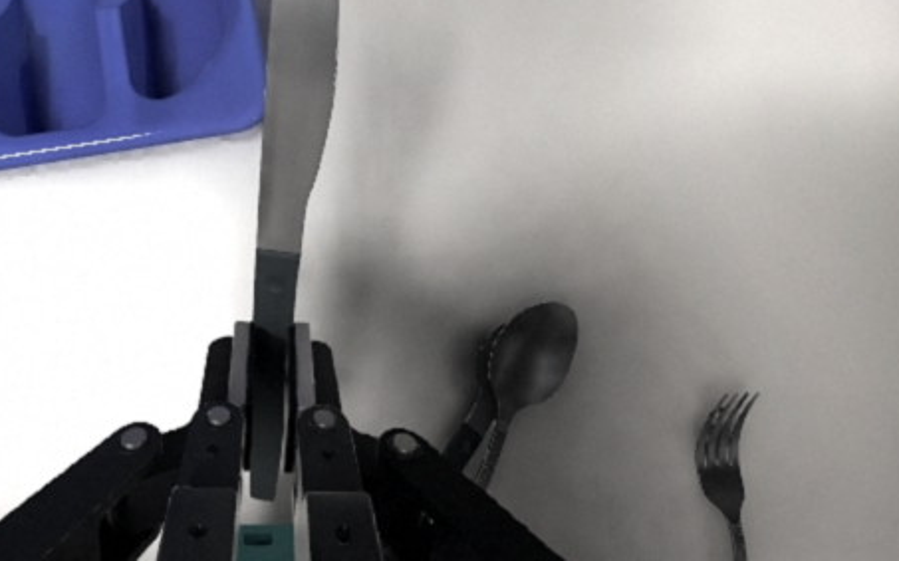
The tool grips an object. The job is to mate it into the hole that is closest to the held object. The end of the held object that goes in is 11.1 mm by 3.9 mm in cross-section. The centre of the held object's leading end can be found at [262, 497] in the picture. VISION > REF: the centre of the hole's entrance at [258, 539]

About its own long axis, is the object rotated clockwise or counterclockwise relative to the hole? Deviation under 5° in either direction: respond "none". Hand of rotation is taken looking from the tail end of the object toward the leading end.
Clockwise

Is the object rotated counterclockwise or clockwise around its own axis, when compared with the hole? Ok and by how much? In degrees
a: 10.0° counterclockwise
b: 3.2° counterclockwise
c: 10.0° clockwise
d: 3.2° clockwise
c

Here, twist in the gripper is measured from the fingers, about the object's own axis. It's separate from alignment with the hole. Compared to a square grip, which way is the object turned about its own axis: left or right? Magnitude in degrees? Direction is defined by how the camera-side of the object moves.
Left, 9.7°

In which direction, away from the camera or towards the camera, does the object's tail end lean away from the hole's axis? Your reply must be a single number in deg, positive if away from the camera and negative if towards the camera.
1.7

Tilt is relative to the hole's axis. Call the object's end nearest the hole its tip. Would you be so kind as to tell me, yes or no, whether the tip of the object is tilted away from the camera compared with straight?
No

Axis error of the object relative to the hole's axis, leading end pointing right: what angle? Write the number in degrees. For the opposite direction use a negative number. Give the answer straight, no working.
-0.4
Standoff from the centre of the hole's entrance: 30 mm
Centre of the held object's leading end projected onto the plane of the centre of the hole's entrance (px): [259, 541]
